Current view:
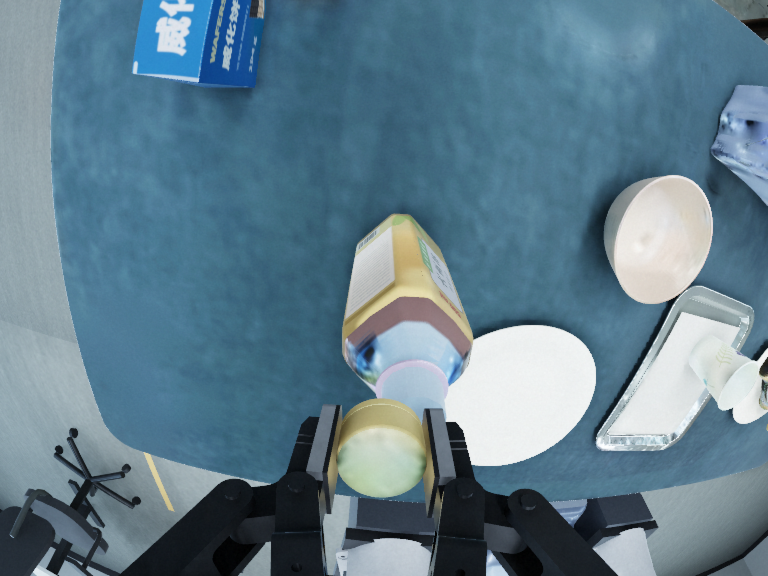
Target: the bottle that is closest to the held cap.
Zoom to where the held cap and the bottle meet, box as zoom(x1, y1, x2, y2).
zoom(270, 300, 530, 560)
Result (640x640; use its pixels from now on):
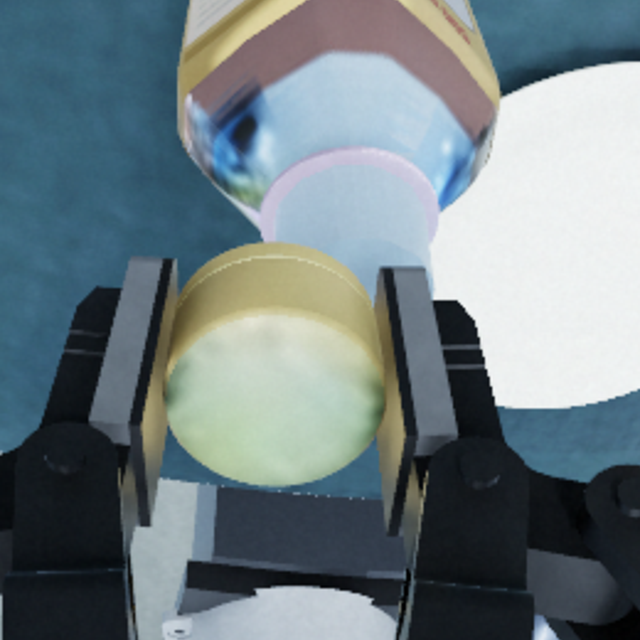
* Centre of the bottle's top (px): [356, 295]
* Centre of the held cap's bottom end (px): [274, 330]
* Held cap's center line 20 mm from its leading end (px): [273, 402]
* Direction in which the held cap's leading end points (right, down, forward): [0.00, -0.17, 0.99]
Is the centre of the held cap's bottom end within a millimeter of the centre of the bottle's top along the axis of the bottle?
No
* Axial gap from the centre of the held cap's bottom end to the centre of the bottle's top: 13.2 mm
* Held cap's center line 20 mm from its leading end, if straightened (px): [272, 428]
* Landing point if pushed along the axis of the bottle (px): [275, 273]
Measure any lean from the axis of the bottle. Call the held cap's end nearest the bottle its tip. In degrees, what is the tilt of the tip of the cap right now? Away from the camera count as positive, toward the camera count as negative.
+15°
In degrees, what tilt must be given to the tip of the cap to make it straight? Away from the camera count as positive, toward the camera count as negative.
-15°
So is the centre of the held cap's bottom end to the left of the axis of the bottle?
Yes
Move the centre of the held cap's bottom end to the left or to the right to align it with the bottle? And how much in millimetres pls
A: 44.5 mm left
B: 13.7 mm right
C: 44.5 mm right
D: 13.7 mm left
B
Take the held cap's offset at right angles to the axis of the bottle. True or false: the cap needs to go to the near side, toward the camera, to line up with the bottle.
False
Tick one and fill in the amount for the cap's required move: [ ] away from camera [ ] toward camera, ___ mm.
Away from camera, 6.0 mm
